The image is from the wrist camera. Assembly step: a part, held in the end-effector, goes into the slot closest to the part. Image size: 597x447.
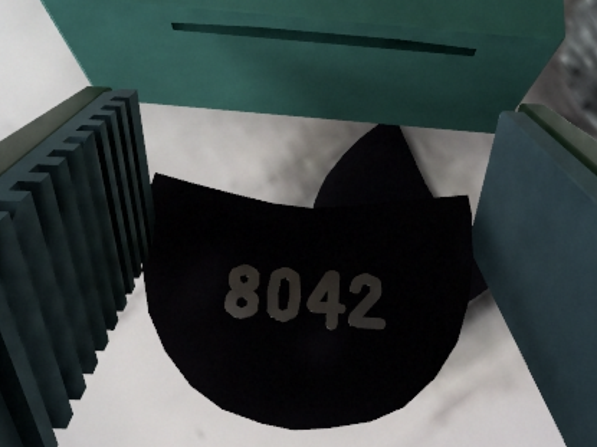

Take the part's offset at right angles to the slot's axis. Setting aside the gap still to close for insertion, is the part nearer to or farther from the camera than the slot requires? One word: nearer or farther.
farther
